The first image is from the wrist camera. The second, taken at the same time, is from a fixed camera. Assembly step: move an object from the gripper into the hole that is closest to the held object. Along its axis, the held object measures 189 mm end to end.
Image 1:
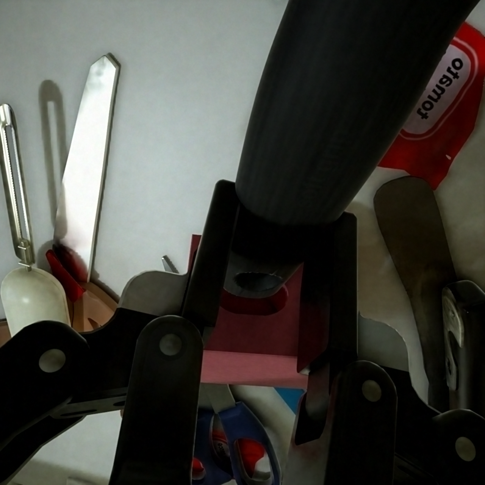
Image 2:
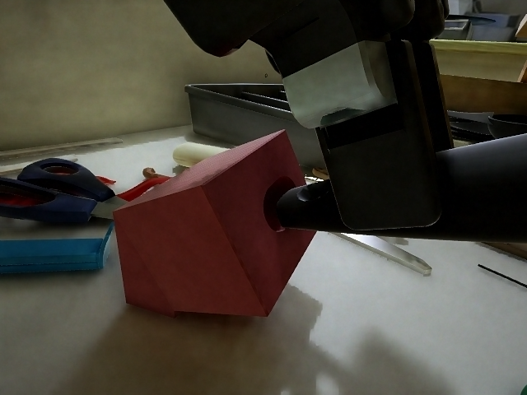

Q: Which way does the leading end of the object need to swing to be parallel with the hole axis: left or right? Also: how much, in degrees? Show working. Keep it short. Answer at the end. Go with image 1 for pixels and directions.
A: Leading end at [248, 285]
50 mm back along its center line: [290, 191]
If it were straight, that would be at [269, 195]
The difference has a component of 20.3 px right
At about 4.18 px/mm, that's 20.3 / 4.18 = 4.9 mm
Its back end leans asin(4.9 / 50) = 6° that way, so its leading end points left
Answer: right, 6 deg
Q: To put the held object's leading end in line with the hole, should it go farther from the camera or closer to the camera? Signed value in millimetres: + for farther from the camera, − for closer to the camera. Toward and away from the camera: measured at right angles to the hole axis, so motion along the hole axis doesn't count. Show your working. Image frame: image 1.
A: Image 1: leading end at [248, 285], hole at [251, 292]
Image 2: leading end at [287, 207], hole at [282, 202]
Let g be the gap along the axis, d the offset away from image 1's camera, and s the offset to the right in image 1
s ≈ -1.4 mm
In image 1 it looks 2.2 mm out along the axis: 0.42 g + 0.91 d + 0.01 s = 2.2
In image 2 it looks 1.4 mm out along the axis: 0.86 g + 0.1 d - 0.51 s = 1.4
Solving: g = 0.5 mm, d = 2.2 mm
Answer: -2.2
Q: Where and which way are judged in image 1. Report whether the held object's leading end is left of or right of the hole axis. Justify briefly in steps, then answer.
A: Leading end at [248, 285], hole at [251, 292]
Gap along the axis ≈ 0.5 mm
Pushed straight in, it lands at [248, 286]
Its miss has a component of 4.2 px left
Scale that way ≈ 2.92 px/mm
Offset = 4.2 / 2.92 = 1.4 mm
Answer: left
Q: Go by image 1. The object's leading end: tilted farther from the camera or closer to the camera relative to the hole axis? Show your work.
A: Leading end at [248, 285]
50 mm back along its center line: [290, 191]
If it were straight, that would be at [269, 195]
The difference has a component of 10.0 px farther from the camera
At about 3.26 px/mm, that's 10.0 / 3.26 = 3.1 mm
Its back end leans asin(3.1 / 50) = 4° that way, so its leading end points closer to the camera
Answer: closer
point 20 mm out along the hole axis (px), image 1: [258, 265]
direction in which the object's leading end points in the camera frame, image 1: [-0.19, 0.54, 0.82]
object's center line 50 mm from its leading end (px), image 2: [455, 192]
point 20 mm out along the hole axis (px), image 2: [336, 191]
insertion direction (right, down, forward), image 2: [-0.80, 0.18, 0.57]
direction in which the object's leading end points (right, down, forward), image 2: [-0.77, 0.09, 0.64]
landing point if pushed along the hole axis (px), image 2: [286, 207]
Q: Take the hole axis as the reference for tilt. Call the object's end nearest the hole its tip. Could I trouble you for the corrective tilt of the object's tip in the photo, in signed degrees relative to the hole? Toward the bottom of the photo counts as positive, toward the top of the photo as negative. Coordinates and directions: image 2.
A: +5°
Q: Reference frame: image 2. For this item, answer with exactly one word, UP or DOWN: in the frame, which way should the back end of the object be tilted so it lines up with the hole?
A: UP
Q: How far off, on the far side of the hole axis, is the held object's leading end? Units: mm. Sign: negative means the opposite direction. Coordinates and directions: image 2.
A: 1.9
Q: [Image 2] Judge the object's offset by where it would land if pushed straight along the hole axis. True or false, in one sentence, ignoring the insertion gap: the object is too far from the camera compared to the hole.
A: True, it is too far from the camera.
